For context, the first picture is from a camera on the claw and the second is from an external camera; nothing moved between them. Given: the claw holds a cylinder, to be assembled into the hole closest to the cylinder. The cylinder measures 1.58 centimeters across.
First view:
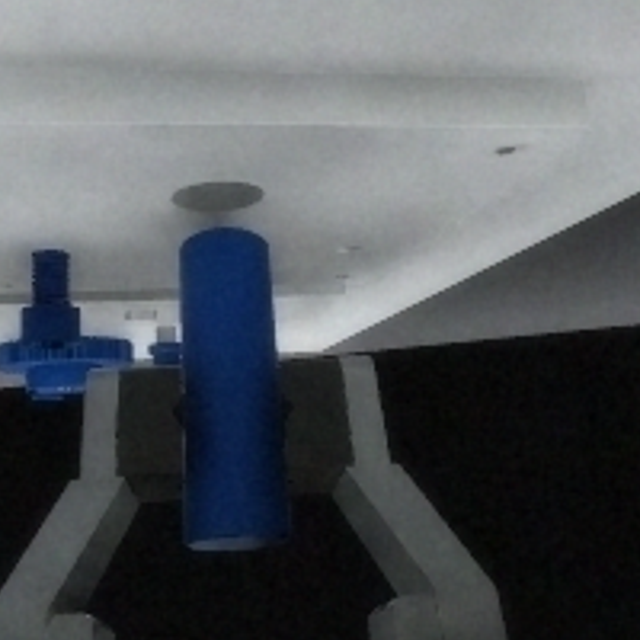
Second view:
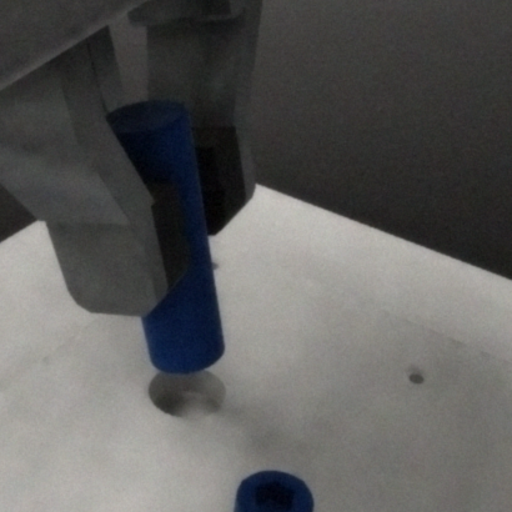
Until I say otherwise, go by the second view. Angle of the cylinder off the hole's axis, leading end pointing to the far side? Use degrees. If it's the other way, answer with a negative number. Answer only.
-5
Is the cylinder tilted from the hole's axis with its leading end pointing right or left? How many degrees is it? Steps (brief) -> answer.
Leading end at (187, 353)
30 mm back along its center line: (162, 219)
If it were straight, that would be at (196, 225)
The difference has a component of 35.1 px left
At about 5.44 px/mm, that's 35.1 / 5.44 = 6.5 mm
Its tail end leans asin(6.5 / 30) = 13° that way, so its leading end points right
Answer: Right, 13°
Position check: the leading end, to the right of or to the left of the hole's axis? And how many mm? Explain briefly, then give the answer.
Leading end at (187, 353), hole at (187, 390)
Gap along the axis ≈ 9.7 mm
Pushed straight in, it lands at (185, 388)
Its miss has a component of 2.6 px left
Scale that way ≈ 4.61 px/mm
Offset = 2.6 / 4.61 = 0.6 mm
Answer: Left, 0.6 mm
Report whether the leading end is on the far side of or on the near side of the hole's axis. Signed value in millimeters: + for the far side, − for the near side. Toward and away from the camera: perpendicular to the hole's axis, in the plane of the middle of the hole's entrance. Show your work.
The second view: leading end at (187, 353), hole at (187, 390)
The first view: leading end at (223, 248), hole at (217, 198)
Let g be the gap along the axis, d the offset away from the second view's camera, and s the offset to the right in the second view
s ≈ -0.6 mm
In the second view it looks 7.8 mm out along the axis: 0.75 g + 0.66 d = 7.8
In the first view it looks 8.9 mm out along the axis: 0.95 g - 0.12 d + 0.3 s = 8.9
Solving: g = 9.7 mm, d = 0.8 mm
Answer: 0.8
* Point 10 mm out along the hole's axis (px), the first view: (220, 251)
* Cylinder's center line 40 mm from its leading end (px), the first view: (235, 480)
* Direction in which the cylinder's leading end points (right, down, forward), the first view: [-0.05, -0.88, 0.47]
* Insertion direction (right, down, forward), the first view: [-0.06, -0.97, 0.25]
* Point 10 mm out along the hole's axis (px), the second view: (190, 354)
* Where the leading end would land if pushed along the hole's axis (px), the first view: (220, 196)
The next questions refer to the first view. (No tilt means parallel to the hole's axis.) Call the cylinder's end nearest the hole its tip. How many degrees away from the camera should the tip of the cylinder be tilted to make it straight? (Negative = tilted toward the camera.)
-13°
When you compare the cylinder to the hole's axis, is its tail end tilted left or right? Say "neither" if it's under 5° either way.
neither
